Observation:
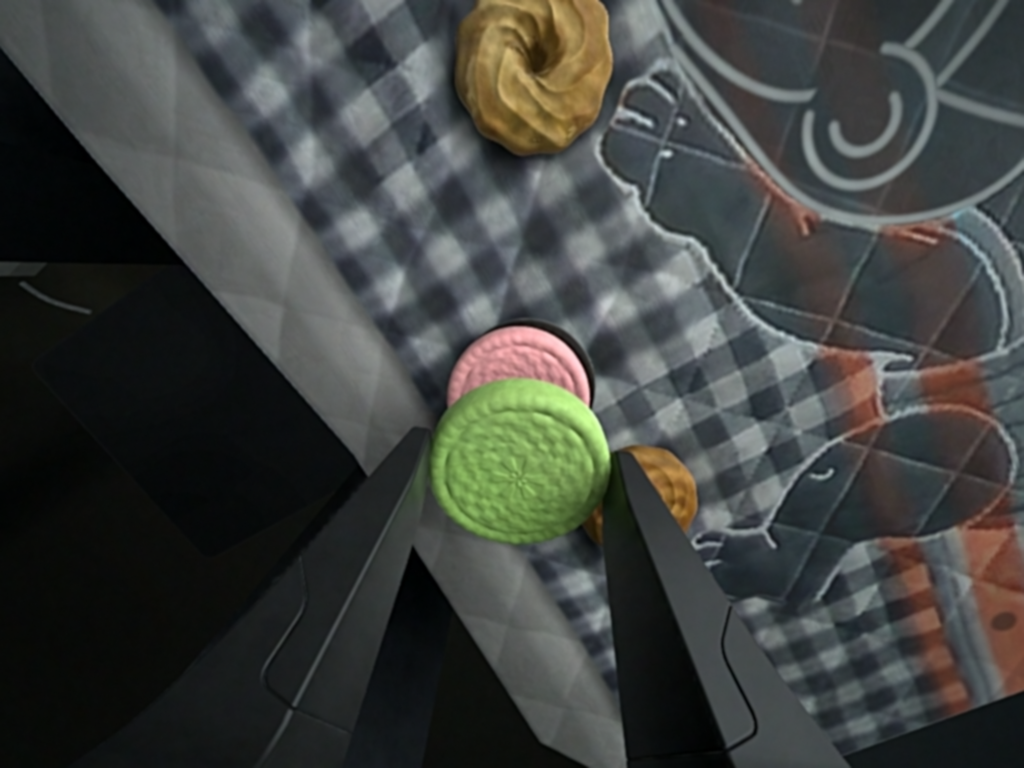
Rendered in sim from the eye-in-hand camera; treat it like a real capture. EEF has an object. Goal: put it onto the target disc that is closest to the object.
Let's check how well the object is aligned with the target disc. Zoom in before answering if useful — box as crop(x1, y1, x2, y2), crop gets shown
crop(370, 290, 670, 590)
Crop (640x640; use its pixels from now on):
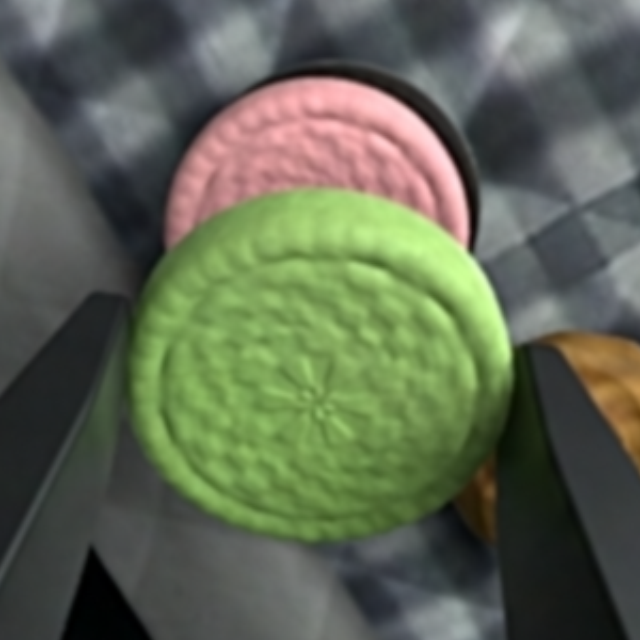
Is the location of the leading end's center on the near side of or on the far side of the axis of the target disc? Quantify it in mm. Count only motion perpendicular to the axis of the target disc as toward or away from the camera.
8 mm to the far side
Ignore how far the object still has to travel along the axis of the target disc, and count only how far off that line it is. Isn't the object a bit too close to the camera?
No
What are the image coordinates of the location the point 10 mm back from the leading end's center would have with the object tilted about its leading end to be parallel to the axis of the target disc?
(316, 390)
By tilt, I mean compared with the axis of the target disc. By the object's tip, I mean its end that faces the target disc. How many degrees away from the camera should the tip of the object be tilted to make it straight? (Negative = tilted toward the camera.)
8°
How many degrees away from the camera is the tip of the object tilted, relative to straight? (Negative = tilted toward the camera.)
-8°
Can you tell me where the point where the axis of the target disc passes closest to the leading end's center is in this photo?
(314, 281)
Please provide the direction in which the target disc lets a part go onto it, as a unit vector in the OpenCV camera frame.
[0.02, -0.27, 0.96]
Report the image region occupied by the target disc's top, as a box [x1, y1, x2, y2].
[166, 94, 465, 379]
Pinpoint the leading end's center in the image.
(317, 348)
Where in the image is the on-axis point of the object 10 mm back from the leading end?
(316, 402)
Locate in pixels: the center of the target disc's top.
(315, 243)
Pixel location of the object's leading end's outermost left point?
(138, 345)
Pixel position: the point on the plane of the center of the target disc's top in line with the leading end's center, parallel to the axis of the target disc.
(317, 303)
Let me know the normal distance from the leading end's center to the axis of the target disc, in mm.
8
